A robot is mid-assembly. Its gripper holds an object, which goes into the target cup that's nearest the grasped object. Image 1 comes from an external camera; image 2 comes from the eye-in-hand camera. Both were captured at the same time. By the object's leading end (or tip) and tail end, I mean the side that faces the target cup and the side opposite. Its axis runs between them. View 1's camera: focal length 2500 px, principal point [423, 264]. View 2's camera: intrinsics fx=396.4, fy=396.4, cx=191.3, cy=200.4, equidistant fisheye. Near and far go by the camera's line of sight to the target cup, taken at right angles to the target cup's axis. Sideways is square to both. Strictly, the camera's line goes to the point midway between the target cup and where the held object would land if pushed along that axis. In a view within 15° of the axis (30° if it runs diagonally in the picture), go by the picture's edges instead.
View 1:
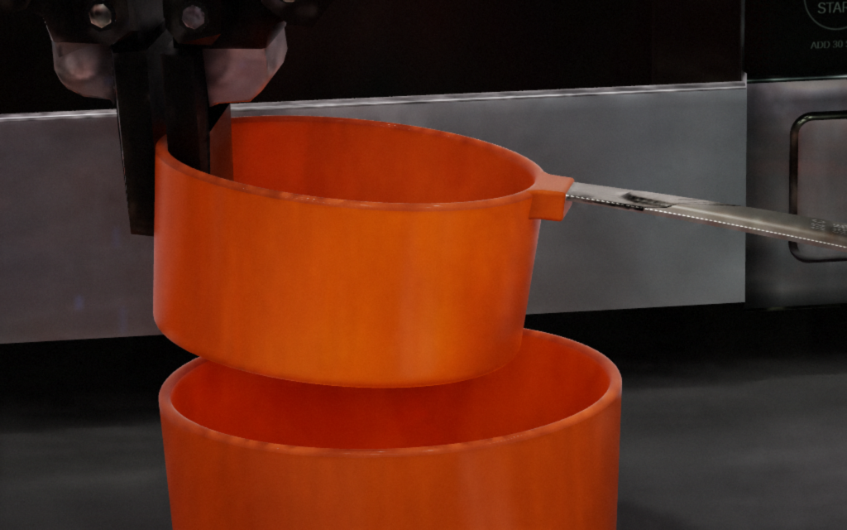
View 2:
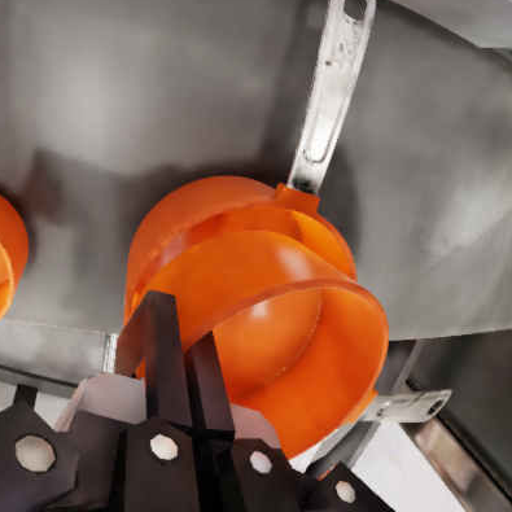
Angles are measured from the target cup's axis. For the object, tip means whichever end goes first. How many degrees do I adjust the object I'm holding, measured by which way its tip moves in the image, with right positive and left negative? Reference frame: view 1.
7°
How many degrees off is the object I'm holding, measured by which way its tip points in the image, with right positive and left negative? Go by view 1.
-7°
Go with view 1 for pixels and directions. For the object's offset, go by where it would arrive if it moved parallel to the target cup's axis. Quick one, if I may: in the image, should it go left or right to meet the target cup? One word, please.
right
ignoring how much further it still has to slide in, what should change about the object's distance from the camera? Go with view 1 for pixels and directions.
make it closer
